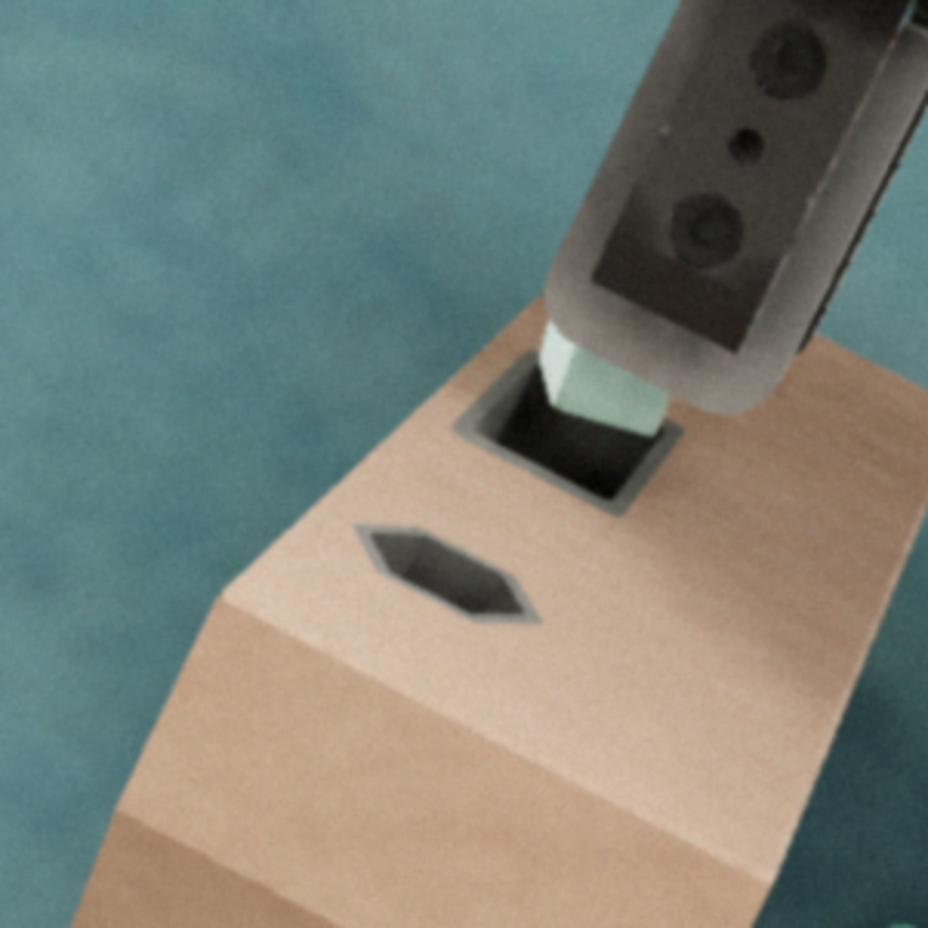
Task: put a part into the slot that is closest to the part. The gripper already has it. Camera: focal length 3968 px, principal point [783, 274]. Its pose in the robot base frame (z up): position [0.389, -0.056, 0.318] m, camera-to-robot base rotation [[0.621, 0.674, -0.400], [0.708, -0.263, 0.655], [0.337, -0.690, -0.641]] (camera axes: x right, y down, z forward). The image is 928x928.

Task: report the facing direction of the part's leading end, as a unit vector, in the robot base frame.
[0.40, -0.37, -0.84]
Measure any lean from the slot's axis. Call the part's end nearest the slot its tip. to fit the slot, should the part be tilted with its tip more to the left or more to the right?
left
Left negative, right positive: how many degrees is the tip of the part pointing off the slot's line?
9°
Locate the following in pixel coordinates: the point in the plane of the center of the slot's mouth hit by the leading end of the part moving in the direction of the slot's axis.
[577, 432]
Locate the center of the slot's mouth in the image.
[572, 429]
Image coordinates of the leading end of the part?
[595, 395]
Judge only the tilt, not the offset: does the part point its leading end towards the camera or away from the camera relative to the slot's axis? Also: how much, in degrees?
towards, 4°
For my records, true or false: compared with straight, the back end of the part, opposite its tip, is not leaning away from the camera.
False
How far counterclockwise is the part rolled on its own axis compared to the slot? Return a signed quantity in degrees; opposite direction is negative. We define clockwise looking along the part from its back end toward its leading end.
+13
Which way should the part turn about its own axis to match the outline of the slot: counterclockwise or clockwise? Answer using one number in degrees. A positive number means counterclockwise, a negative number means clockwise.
-13
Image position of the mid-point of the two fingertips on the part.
[702, 275]
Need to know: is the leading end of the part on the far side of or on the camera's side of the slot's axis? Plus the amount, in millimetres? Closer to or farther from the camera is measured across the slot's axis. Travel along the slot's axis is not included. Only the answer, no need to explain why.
camera's side, 0.1 mm
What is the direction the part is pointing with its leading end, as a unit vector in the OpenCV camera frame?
[-0.30, 0.95, 0.14]
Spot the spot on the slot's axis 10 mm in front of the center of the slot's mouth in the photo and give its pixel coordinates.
[619, 333]
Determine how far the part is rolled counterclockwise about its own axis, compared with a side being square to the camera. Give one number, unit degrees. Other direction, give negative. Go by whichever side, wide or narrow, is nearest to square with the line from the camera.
+7
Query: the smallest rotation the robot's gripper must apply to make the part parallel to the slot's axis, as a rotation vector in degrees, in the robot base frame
[-1, 9, -4]
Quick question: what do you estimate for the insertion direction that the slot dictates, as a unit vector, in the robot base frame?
[0.23, -0.40, -0.89]
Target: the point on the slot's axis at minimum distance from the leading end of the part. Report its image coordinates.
[590, 392]
